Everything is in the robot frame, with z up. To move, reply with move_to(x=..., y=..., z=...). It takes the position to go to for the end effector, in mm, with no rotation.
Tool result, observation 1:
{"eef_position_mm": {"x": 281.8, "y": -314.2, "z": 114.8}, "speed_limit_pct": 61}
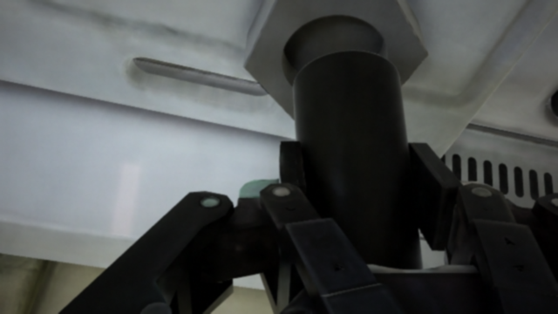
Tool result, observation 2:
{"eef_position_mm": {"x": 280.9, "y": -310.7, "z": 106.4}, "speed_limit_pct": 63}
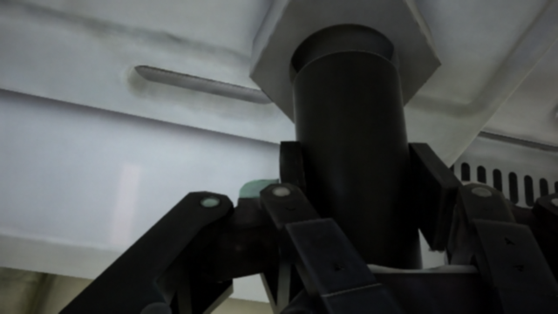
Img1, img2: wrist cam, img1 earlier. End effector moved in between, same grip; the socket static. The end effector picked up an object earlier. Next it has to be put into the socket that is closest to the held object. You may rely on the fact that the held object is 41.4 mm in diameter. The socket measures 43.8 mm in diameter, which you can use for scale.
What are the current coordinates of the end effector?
{"x": 280.9, "y": -310.7, "z": 106.4}

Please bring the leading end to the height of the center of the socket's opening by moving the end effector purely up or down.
move_to(x=280.9, y=-310.7, z=99.9)

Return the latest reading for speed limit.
63%
